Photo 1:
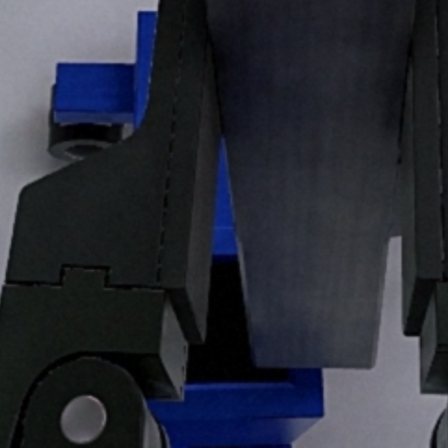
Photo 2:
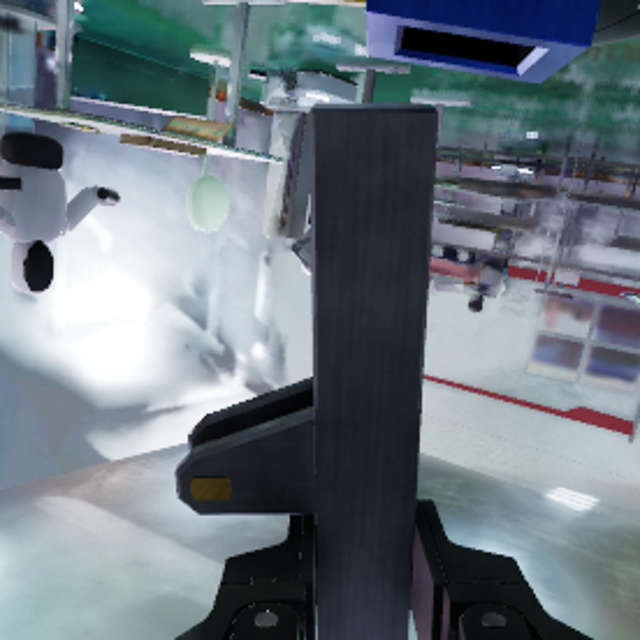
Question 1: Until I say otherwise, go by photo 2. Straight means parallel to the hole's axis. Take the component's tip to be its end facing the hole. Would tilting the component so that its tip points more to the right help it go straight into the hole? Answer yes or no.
yes
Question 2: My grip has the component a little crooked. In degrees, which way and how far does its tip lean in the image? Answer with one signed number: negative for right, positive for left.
8°
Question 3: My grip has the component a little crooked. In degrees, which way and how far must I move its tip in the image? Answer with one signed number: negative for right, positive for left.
-8°
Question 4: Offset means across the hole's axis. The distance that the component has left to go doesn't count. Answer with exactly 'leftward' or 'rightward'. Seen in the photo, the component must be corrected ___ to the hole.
rightward
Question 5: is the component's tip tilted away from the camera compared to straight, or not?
no
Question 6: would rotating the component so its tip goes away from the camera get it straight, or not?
yes
